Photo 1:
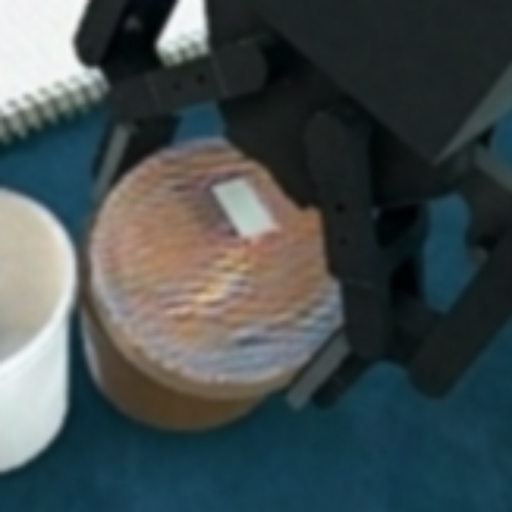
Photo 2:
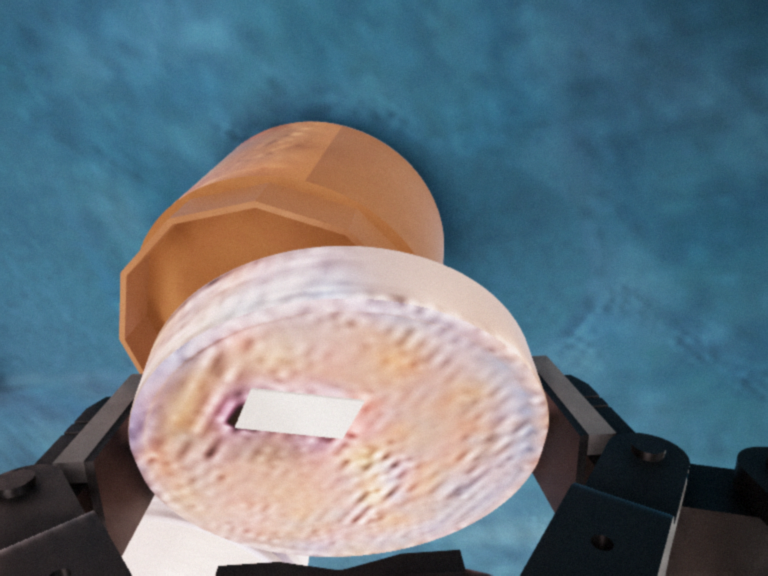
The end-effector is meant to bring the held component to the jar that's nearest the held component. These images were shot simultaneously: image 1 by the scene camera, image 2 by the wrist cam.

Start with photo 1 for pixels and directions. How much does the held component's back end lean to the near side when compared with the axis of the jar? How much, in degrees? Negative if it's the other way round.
12
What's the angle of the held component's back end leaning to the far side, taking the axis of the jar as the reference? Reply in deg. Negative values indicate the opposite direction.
-12
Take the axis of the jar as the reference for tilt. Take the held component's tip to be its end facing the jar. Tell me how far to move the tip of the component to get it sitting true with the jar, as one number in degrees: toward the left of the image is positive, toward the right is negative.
-3°
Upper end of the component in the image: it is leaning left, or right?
right
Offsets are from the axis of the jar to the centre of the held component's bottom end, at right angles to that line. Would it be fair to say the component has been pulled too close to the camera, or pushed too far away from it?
pulled
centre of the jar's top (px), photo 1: [192, 247]
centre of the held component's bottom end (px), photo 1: [224, 269]
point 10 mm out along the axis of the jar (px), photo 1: [193, 228]
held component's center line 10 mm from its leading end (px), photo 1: [228, 256]
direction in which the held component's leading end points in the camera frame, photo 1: [-0.16, 0.49, 0.86]
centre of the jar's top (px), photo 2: [272, 352]
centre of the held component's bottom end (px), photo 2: [344, 400]
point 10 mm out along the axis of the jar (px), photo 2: [259, 379]
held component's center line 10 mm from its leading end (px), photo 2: [344, 437]
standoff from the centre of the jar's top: 0.0101 m
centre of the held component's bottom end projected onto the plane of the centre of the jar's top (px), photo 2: [351, 371]
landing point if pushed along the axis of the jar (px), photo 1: [222, 287]
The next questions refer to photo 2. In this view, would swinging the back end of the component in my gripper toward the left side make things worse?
No
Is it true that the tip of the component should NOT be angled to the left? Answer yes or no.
yes
